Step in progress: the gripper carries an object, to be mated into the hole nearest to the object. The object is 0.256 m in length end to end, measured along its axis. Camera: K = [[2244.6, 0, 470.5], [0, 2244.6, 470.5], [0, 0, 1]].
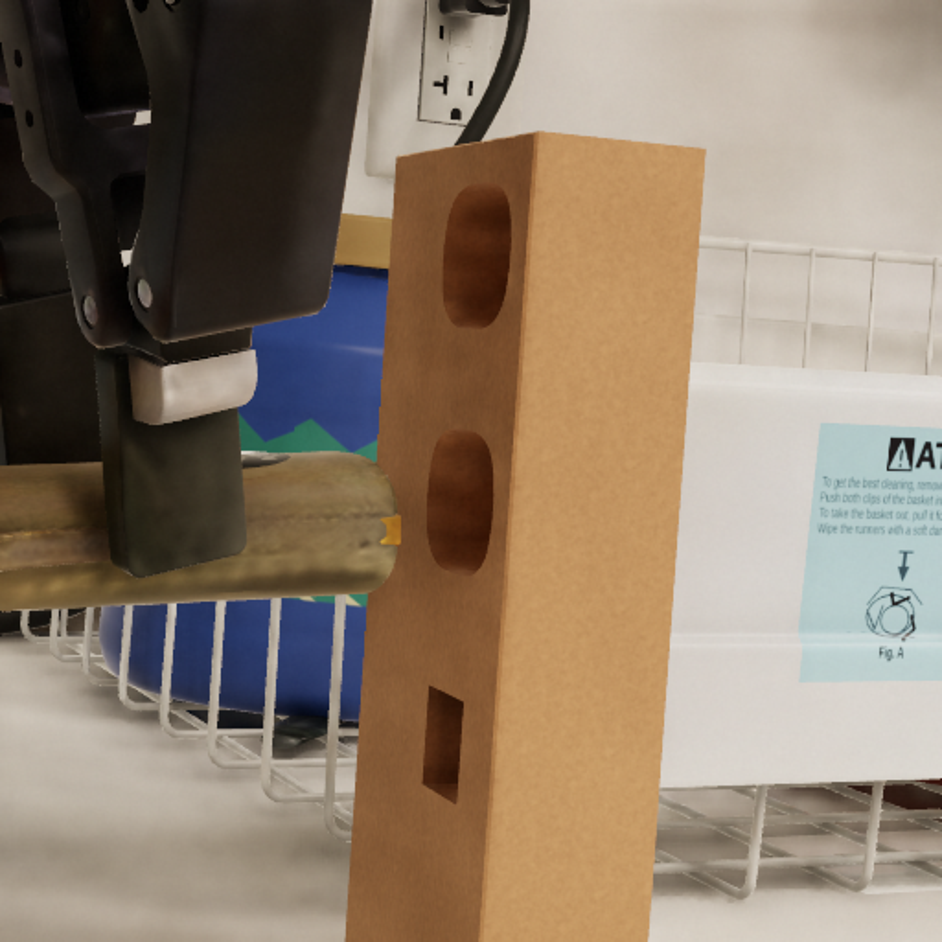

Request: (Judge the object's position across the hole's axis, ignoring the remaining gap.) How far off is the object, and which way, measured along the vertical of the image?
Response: 5 mm toward the bottom

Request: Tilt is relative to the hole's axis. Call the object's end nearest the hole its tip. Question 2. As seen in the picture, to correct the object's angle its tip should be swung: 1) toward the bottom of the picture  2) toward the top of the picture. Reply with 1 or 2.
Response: 1

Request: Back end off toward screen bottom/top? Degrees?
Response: Toward screen bottom, 4°

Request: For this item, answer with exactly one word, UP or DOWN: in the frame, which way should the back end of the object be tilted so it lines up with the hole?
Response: UP

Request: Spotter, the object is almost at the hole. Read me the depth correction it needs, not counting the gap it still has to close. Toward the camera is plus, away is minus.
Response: +4 mm

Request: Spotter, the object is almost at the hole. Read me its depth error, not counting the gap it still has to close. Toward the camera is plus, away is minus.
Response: -4 mm

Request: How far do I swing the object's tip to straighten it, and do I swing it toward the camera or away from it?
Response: 15°, toward the camera

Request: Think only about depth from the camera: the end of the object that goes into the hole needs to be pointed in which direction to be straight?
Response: Toward the camera
